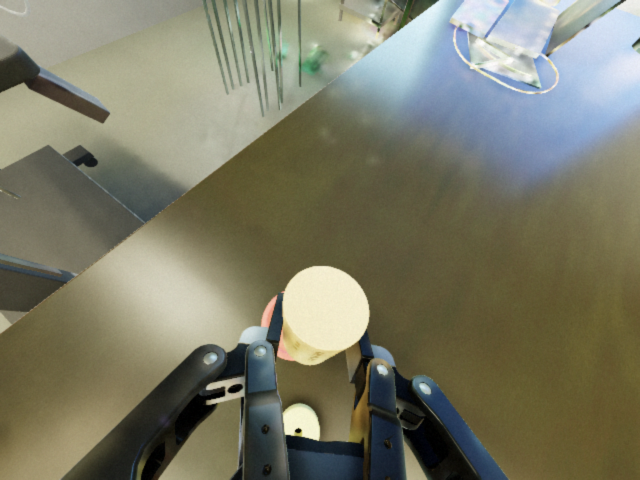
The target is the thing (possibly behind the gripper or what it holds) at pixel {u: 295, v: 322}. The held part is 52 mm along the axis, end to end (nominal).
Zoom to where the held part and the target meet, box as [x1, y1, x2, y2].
[250, 270, 400, 420]
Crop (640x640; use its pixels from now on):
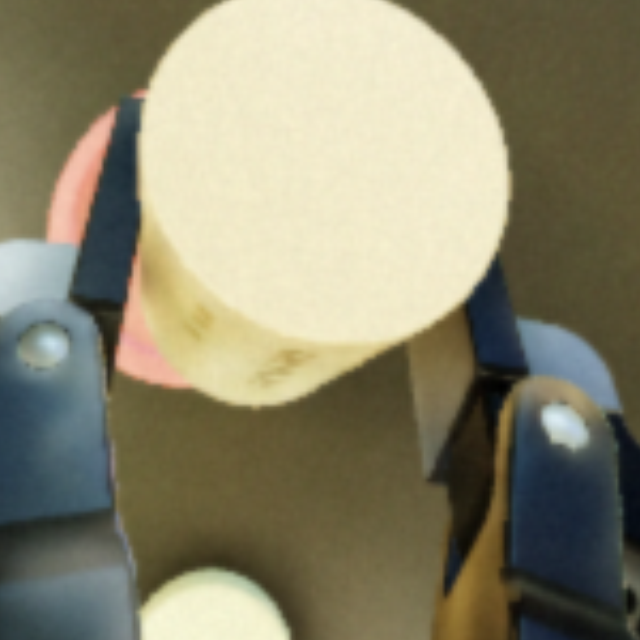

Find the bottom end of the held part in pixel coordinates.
(254, 276)

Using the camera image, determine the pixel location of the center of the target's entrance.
(195, 223)

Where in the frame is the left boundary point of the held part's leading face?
(138, 272)

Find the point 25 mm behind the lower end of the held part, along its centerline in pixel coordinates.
(285, 220)

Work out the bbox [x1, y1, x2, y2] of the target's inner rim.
[71, 101, 315, 359]

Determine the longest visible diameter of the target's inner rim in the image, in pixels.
262

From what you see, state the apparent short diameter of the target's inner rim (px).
242

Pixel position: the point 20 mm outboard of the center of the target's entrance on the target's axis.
(195, 218)

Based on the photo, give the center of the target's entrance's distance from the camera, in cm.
18.6 cm

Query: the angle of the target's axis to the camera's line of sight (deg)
2.4

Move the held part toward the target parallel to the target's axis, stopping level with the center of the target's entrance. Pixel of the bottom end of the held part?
(247, 275)

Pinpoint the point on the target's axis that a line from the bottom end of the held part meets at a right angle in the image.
(195, 217)

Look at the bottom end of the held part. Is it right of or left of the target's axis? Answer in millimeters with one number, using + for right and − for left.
+10.0

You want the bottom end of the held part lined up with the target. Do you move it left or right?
left

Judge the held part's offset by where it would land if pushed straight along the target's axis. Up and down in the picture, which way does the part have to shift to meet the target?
Up

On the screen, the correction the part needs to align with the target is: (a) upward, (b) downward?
(a) upward

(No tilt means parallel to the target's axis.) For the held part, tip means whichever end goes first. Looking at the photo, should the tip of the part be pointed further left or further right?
It should be pointed further right.

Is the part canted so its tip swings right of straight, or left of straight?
Left

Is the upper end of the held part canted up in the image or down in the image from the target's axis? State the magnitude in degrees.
17.5° up
